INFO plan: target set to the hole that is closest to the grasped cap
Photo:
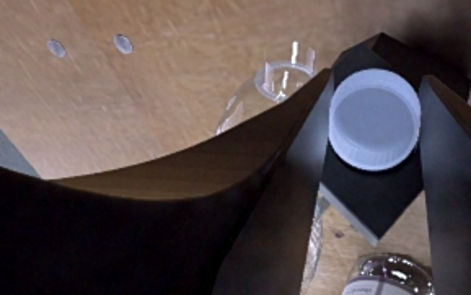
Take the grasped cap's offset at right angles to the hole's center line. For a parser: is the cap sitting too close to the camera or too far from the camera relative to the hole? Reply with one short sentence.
It is too close to the camera.

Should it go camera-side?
No.
